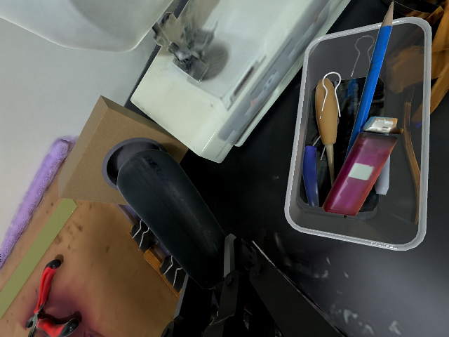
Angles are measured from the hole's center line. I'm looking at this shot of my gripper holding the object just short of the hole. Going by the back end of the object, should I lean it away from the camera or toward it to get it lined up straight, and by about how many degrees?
Toward the camera, 22°
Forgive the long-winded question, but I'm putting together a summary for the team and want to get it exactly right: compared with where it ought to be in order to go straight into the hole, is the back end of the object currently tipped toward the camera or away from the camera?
Away
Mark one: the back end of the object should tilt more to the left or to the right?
left
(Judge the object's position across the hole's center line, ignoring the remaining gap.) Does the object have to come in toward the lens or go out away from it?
out
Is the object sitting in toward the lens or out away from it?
in
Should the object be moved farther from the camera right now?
Yes
